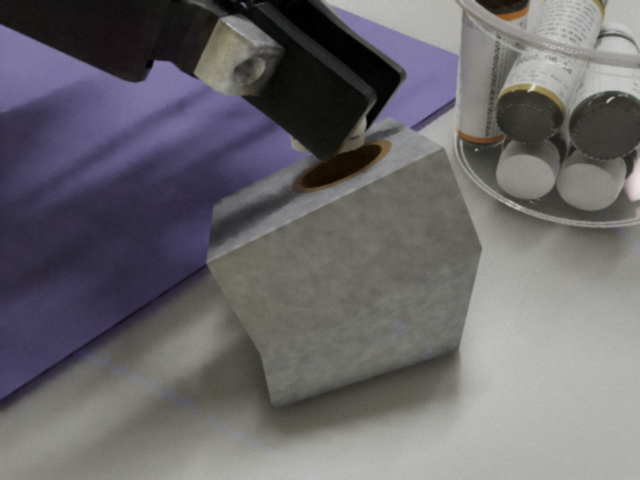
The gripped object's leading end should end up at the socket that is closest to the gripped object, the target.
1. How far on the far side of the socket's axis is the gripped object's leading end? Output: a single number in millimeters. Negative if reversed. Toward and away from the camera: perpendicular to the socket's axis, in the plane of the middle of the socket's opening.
6.7

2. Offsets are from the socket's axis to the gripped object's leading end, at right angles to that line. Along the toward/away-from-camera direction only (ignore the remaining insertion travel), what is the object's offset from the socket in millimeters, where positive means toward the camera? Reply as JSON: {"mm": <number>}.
{"mm": -6.7}

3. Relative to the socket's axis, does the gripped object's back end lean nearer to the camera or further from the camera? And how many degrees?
Nearer, 3°

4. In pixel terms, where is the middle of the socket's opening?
(340, 165)

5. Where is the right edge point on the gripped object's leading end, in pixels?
(363, 141)

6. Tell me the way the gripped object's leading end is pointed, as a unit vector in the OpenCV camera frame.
[0.05, 0.91, 0.42]

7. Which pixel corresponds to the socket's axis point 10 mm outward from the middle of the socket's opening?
(325, 133)

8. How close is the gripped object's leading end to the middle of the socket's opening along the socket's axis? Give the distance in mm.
5.5 mm

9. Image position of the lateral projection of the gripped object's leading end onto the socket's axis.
(332, 147)

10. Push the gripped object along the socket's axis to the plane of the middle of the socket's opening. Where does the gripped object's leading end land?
(335, 160)
